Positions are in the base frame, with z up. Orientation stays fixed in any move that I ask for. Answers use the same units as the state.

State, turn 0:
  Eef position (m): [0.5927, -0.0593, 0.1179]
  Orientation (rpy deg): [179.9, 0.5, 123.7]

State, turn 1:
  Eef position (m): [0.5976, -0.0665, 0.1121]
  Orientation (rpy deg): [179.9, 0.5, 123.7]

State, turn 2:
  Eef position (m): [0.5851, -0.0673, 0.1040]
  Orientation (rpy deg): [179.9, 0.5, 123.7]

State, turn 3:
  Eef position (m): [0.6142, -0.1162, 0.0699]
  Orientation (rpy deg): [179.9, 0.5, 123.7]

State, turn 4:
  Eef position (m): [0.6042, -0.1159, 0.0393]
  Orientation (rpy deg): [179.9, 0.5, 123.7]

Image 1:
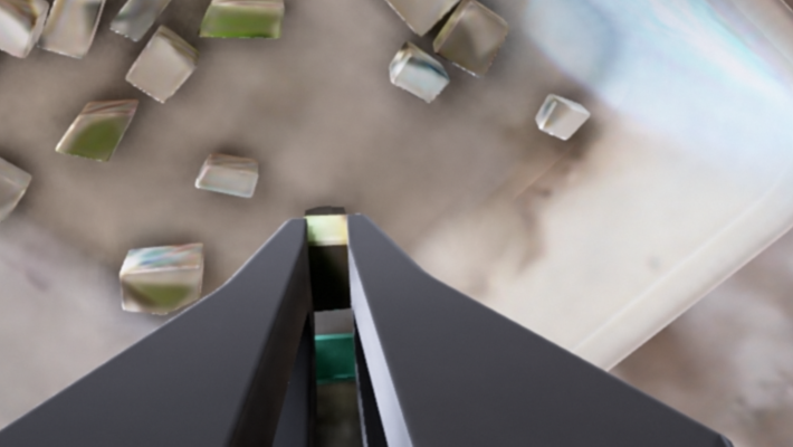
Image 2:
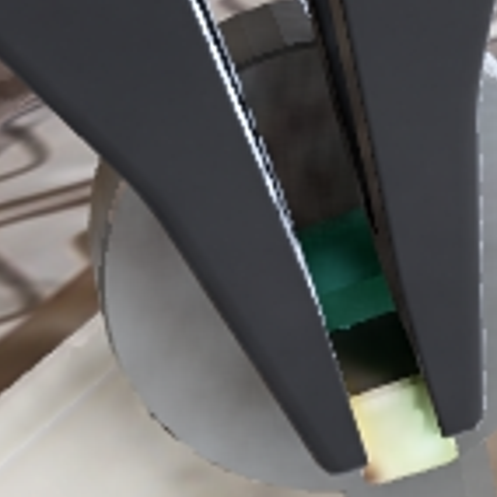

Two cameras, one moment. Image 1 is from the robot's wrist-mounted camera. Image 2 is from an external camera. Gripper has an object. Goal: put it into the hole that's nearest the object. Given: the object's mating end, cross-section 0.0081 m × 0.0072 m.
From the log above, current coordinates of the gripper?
[0.6042, -0.1159, 0.0393]
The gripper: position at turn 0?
[0.5927, -0.0593, 0.1179]
